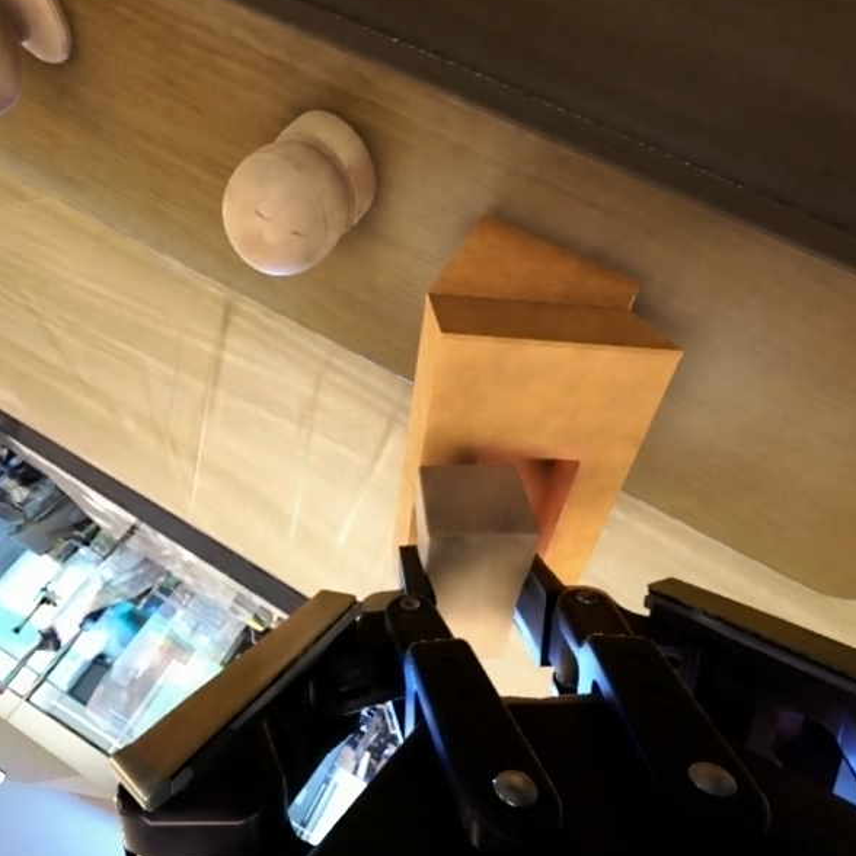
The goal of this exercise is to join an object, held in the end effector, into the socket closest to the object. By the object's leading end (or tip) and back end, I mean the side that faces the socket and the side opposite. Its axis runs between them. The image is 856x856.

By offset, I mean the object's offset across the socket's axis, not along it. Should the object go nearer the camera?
No

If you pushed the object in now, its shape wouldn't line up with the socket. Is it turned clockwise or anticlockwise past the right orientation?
It's turned anticlockwise past it.

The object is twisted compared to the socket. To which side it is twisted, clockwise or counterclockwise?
Counterclockwise

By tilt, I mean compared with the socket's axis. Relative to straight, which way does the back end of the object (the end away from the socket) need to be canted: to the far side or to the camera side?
Camera side

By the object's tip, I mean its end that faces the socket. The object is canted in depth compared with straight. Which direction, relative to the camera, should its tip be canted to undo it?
Away from the camera

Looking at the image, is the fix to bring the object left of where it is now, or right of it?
The fix is to bring it right.

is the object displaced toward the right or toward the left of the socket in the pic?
toward the left

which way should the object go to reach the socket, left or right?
right
